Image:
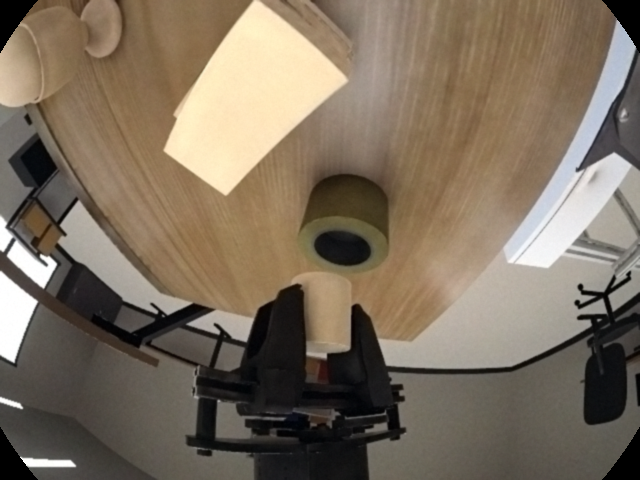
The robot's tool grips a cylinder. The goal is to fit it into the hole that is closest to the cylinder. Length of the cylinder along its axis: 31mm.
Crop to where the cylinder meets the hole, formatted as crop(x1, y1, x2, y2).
crop(200, 160, 430, 390)
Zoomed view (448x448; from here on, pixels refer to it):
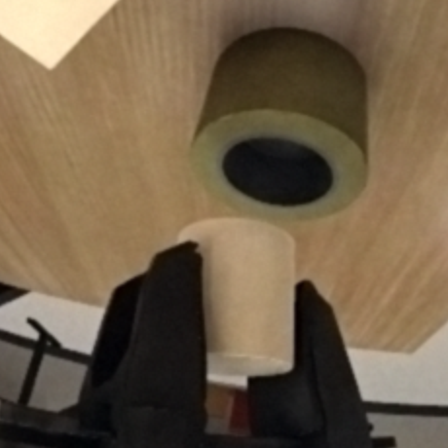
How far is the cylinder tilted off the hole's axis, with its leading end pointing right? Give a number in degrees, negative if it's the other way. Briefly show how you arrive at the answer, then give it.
Leading end at (237, 242)
30 mm back along its center line: (230, 363)
If it were straight, that would be at (213, 359)
The difference has a component of 17.1 px right
At about 4.52 px/mm, that's 17.1 / 4.52 = 3.8 mm
Its tail end leans asin(3.8 / 30) = 7° that way, so its leading end points left
=> -7
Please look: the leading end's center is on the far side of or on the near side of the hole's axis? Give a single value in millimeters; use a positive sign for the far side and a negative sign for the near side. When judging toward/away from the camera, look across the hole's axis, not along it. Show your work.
Leading end at (237, 242), hole at (277, 174)
Gap along the axis ≈ 27.5 mm
Pushed straight in, it lands at (253, 155)
Its miss has a component of 14.9 px to the near side
Scale that way ≈ 2.13 px/mm
Offset = 14.9 / 2.13 = 7.0 mm
=> -7.0
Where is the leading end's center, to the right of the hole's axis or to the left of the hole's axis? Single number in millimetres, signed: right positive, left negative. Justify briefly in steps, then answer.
Leading end at (237, 242), hole at (277, 174)
Gap along the axis ≈ 27.5 mm
Pushed straight in, it lands at (253, 155)
Its miss has a component of 26.5 px left
Scale that way ≈ 3.54 px/mm
Offset = 26.5 / 3.54 = 7.5 mm
=> -7.5
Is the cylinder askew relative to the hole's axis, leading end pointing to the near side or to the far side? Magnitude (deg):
Near side, 4 degrees
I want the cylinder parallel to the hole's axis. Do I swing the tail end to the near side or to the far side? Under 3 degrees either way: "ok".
Near side
